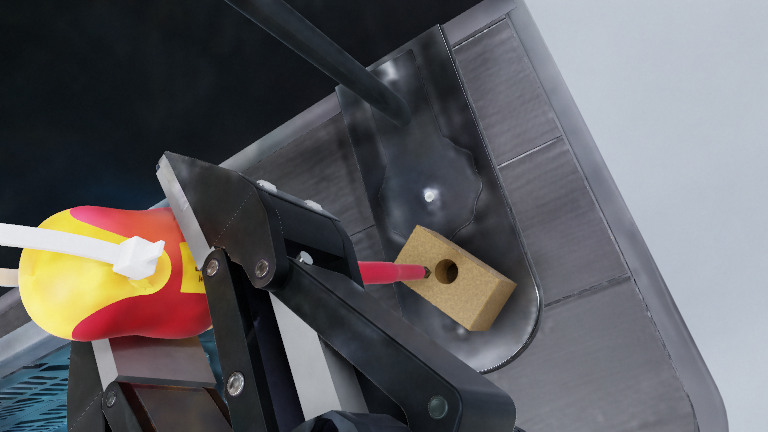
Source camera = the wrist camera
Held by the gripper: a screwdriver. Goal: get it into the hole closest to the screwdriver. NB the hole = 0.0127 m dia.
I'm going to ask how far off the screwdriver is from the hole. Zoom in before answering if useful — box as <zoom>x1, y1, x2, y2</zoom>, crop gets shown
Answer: <zoom>390, 230, 490, 330</zoom>
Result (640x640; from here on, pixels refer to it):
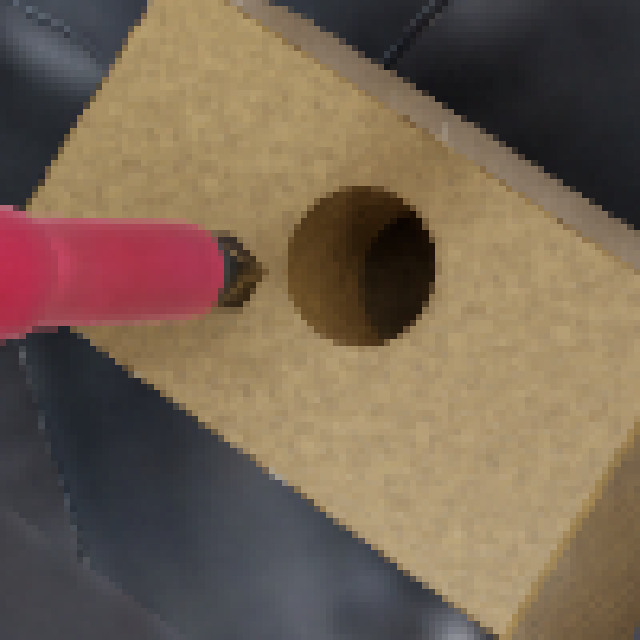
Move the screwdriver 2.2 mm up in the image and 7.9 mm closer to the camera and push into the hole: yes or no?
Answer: No. Swing the screwdriver's rear end 5 degrees up in the image, pivoting on its leading end. Then make that move, and push it straight in.
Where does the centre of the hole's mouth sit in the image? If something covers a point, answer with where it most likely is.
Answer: [360, 266]
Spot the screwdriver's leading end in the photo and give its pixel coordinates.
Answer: [259, 271]
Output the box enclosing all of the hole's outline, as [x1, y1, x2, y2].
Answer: [285, 185, 436, 347]
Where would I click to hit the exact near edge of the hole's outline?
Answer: [435, 284]
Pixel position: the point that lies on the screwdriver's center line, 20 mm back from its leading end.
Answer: [158, 273]
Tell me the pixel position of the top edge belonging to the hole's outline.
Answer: [378, 187]
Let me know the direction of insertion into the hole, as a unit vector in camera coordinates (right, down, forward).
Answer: [0.44, 0.17, 0.88]
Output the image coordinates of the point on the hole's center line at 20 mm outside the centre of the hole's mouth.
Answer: [264, 242]
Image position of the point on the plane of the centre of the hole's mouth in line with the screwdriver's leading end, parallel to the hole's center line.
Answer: [262, 272]
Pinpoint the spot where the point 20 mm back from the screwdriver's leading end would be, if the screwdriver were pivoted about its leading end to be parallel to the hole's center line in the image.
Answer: [158, 248]
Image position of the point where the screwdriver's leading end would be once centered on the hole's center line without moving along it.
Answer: [357, 266]
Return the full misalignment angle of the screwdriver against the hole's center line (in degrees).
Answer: 5
